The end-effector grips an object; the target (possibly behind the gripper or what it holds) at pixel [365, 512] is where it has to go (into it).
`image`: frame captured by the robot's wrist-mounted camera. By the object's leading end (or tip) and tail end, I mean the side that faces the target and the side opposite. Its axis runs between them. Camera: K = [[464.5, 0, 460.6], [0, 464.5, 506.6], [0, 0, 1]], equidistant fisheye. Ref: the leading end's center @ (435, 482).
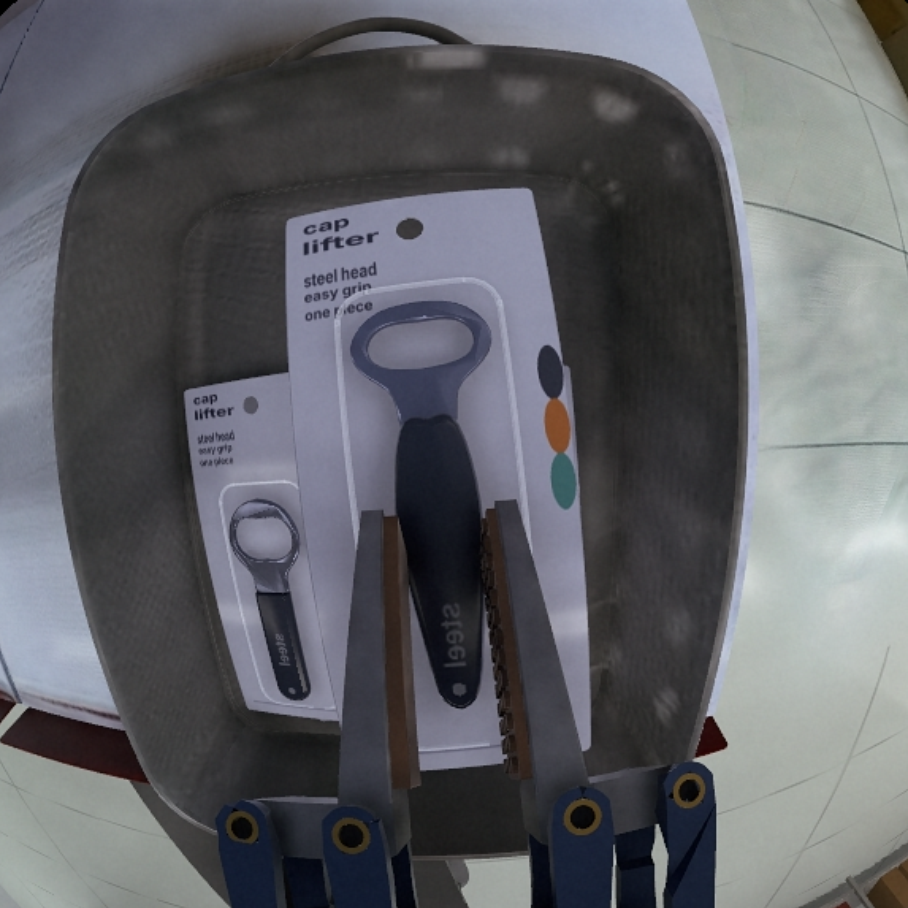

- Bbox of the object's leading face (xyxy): [286, 189, 590, 771]
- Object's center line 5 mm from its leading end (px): (434, 483)
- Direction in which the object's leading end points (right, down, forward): [-0.01, -0.06, 1.00]
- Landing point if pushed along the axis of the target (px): (437, 475)
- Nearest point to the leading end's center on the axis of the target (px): (356, 523)

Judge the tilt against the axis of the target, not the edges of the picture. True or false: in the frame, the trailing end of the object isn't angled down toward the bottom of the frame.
True

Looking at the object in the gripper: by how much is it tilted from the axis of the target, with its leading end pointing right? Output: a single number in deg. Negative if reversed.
1.1

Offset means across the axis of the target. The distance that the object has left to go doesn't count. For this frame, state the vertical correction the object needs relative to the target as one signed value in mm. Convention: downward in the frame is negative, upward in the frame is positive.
-10.3 mm

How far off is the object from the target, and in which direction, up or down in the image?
10.3 mm up
